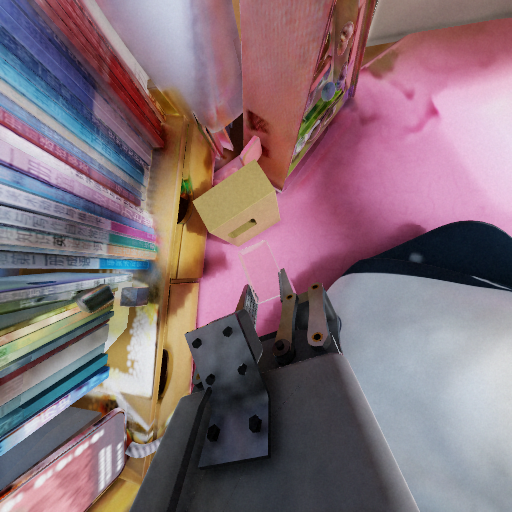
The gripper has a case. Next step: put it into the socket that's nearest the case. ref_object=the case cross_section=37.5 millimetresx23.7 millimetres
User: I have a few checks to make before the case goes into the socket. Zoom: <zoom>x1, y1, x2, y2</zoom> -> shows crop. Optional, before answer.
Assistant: <zoom>180, 150, 320, 290</zoom>
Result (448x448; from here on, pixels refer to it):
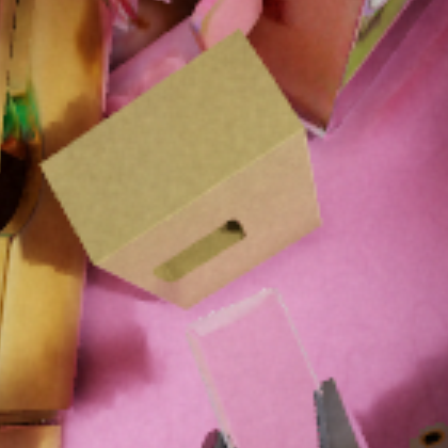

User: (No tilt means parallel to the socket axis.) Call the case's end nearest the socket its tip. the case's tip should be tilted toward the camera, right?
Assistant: yes

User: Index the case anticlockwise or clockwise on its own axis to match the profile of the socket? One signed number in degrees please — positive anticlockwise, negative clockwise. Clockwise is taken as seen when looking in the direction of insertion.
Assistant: +3

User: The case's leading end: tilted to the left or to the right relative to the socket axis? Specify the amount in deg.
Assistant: 8° right

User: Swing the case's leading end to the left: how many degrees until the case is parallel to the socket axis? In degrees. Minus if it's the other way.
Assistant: +8

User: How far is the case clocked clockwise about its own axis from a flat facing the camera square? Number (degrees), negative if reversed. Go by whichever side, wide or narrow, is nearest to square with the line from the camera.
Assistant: -5

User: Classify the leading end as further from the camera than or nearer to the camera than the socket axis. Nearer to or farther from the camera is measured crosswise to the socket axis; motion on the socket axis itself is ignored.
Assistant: nearer
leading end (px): (233, 311)
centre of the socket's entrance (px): (200, 252)
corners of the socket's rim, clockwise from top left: (148, 272), (235, 216), (248, 235), (170, 285)
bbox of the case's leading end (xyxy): [179, 281, 282, 337]
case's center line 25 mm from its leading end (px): (258, 372)
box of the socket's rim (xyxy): [148, 216, 248, 285]
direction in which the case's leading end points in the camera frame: [-0.36, -0.89, 0.27]
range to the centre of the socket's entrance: 24.4 cm
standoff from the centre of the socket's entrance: 33.9 mm
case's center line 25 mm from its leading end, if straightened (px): (267, 369)
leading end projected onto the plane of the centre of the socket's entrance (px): (189, 236)
